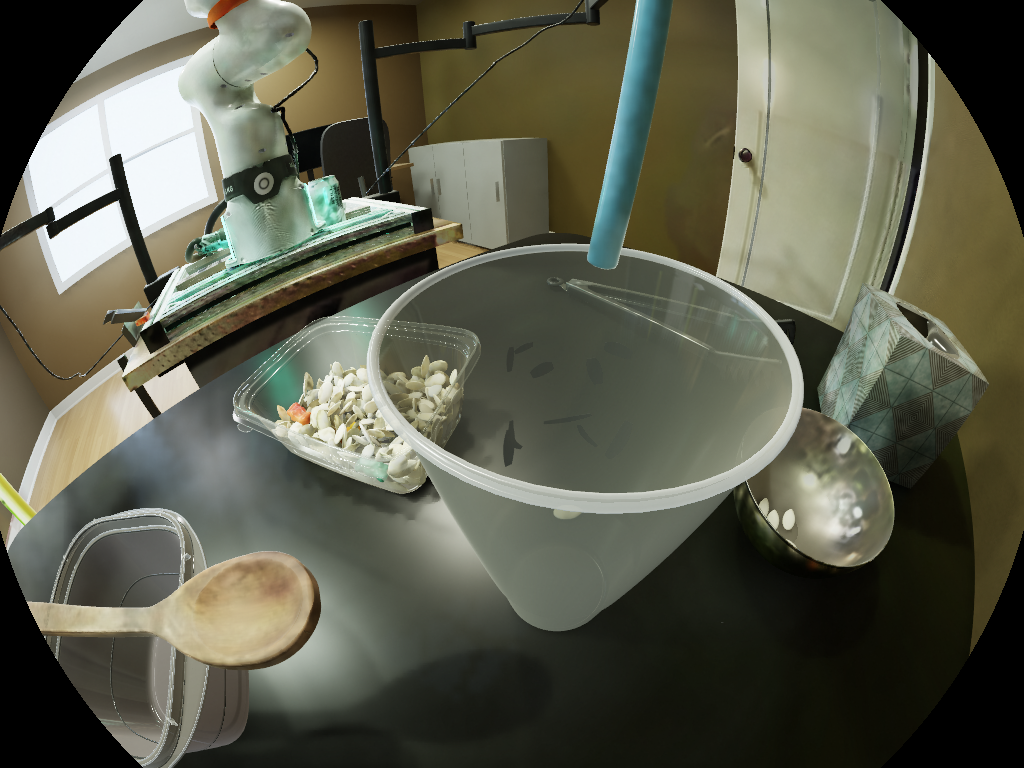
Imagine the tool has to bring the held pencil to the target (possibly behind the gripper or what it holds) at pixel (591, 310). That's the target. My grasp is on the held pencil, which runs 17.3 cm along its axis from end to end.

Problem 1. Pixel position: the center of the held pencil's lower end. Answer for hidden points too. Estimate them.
(601, 265)

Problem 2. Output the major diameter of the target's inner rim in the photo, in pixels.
419

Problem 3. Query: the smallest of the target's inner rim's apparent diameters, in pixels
240

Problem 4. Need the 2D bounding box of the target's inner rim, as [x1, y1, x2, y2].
[378, 245, 795, 489]

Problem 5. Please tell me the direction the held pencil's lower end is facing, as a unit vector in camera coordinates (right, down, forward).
[-0.12, 0.75, 0.65]

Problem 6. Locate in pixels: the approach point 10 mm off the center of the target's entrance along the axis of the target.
(594, 268)

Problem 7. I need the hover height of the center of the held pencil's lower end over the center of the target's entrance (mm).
9.7

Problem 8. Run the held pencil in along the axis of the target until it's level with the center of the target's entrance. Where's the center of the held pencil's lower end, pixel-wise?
(598, 304)

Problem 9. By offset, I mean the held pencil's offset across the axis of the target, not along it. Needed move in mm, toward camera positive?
3.6 mm

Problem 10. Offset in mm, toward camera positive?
-3.6 mm

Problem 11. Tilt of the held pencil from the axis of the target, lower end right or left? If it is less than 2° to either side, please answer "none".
Left

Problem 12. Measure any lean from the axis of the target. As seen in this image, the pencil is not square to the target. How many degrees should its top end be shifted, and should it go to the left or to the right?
10 degrees, to the left

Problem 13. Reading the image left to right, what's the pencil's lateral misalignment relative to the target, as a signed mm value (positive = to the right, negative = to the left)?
+1.4 mm

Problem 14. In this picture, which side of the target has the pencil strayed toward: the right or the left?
It has strayed toward the right.

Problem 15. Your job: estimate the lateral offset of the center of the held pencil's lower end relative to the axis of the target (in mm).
3.9
